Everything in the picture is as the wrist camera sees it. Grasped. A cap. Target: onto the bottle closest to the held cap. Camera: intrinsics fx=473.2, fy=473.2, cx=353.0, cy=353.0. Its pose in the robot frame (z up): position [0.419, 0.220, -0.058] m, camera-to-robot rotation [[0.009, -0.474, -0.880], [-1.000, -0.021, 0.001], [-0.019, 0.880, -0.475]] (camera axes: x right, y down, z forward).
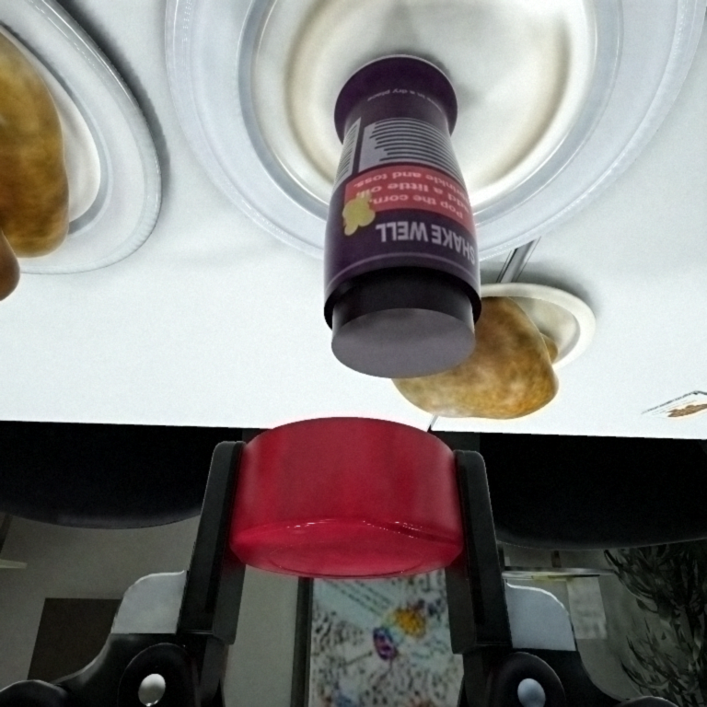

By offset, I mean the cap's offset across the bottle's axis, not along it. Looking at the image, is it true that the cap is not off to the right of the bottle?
Yes
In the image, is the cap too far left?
Yes
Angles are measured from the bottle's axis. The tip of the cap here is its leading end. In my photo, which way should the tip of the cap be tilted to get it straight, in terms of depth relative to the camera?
Toward the camera
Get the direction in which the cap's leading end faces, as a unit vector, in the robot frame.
[-0.13, 0.01, -0.99]
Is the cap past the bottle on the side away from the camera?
No
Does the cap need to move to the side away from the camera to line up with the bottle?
Yes
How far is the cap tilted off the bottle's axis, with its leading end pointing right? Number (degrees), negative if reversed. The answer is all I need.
-1
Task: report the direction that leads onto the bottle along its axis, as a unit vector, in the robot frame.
[0.00, 0.00, -1.00]
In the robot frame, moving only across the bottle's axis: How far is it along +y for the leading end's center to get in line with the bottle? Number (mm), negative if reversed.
-15.2
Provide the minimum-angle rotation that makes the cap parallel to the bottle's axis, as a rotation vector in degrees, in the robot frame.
[-1, -7, 0]
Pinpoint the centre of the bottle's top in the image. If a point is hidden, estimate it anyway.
[402, 348]
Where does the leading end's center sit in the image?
[347, 465]
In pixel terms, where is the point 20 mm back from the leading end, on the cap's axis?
[346, 555]
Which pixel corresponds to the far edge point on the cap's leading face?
[352, 500]
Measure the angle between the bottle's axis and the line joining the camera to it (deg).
61 degrees
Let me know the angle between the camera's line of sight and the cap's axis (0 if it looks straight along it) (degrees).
68 degrees
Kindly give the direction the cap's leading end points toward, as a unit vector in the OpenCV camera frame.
[0.01, -0.81, 0.58]
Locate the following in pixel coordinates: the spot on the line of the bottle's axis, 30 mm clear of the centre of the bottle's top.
[406, 447]
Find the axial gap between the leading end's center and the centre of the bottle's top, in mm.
38.3 mm
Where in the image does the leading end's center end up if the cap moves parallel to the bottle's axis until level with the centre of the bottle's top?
[351, 327]
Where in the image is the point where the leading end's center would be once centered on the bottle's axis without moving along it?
[407, 478]
